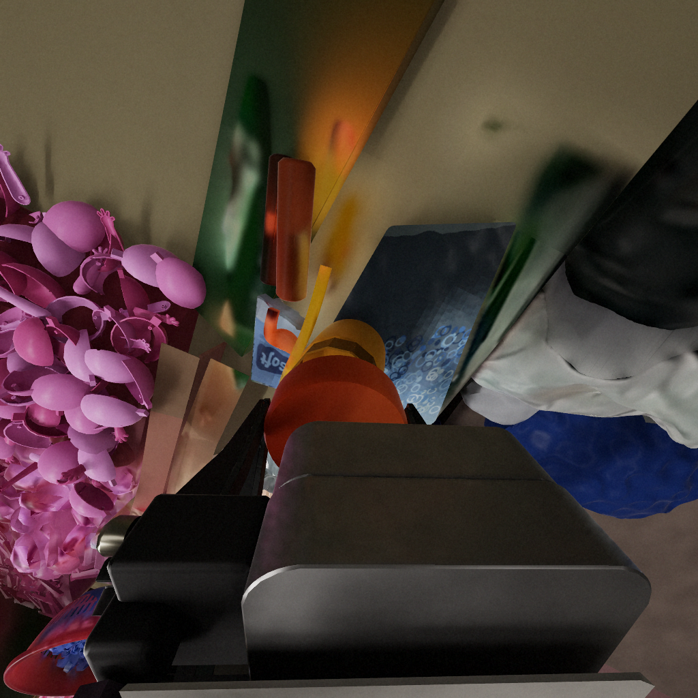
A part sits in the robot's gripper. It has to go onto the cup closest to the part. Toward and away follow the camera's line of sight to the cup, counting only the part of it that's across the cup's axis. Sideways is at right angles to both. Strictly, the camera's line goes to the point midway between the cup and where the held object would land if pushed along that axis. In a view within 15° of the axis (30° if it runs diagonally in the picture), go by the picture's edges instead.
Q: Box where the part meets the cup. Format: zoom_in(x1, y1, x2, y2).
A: zoom_in(240, 260, 460, 480)
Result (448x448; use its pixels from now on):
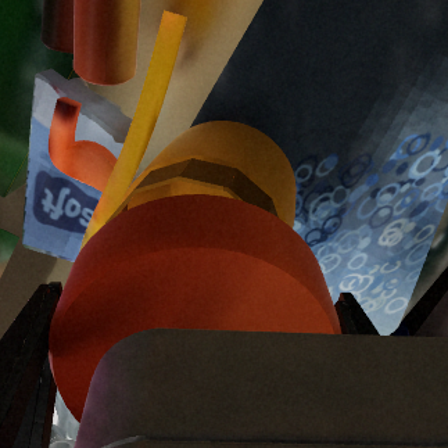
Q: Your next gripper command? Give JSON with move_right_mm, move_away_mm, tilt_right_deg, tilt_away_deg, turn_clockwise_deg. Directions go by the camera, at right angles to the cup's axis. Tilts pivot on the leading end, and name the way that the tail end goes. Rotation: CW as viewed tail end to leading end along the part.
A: {"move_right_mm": -7.5, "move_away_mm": 10.8, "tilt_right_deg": -12, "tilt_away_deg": -1, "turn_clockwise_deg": 0}
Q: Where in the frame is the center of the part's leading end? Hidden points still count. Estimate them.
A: (197, 308)
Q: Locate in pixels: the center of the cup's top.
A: (188, 264)
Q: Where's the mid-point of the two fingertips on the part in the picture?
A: (197, 304)
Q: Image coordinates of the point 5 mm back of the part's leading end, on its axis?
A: (197, 320)
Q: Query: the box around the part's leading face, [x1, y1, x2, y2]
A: [65, 192, 325, 406]
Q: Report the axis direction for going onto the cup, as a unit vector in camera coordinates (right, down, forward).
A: [0.16, -0.32, 0.93]
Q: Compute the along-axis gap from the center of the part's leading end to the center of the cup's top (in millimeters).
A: 38.5 mm
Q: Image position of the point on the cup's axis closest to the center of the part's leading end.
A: (158, 328)
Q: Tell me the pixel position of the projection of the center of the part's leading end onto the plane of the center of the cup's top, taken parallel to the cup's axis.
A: (220, 247)
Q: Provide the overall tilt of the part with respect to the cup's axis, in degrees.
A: 12°
